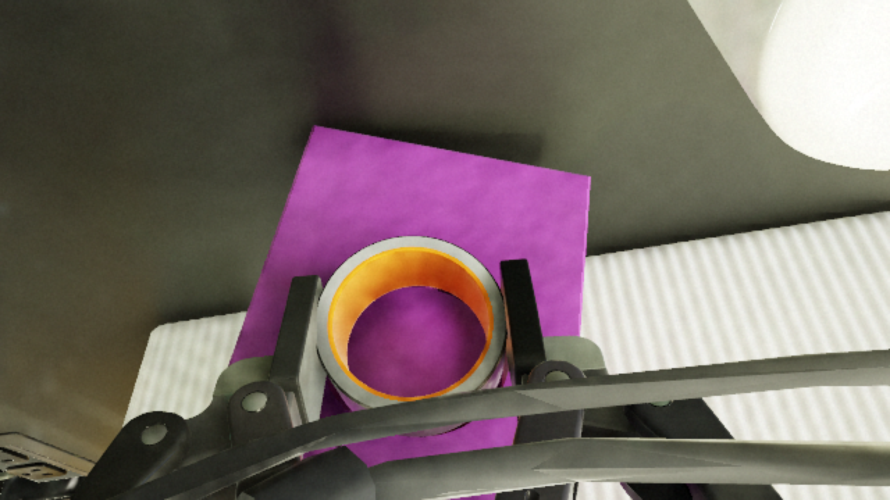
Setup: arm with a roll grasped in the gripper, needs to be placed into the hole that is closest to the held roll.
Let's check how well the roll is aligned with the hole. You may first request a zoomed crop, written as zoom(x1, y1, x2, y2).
zoom(230, 110, 620, 500)
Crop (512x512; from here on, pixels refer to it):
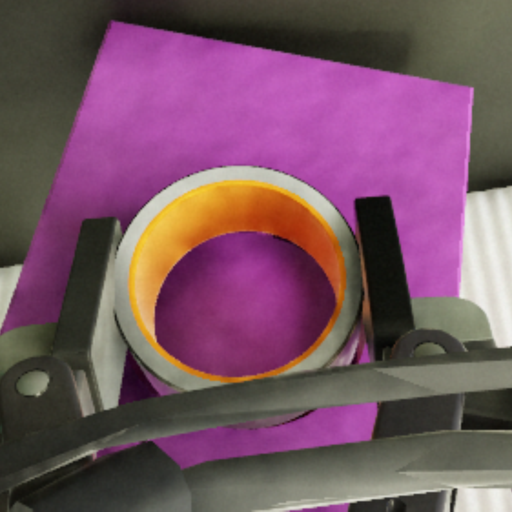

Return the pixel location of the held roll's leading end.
[246, 315]

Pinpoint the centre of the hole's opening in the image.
[244, 308]

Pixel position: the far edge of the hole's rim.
[259, 202]

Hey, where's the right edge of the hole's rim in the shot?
[368, 325]

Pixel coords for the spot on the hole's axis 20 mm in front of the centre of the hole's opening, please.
[250, 264]

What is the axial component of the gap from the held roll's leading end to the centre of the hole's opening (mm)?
3.4 mm

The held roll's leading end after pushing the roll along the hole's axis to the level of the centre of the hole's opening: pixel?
[245, 322]

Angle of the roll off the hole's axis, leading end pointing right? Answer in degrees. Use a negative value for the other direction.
+5

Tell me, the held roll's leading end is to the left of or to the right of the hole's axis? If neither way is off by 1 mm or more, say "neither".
neither

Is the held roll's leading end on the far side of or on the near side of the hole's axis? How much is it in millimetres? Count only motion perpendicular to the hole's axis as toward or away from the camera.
near side, 3.2 mm

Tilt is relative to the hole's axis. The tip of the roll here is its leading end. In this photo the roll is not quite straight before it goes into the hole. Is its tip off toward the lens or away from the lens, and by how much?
Away from the lens, 7°

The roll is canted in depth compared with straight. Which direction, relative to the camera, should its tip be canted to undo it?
Toward the camera

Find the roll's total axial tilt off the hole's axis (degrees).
8°
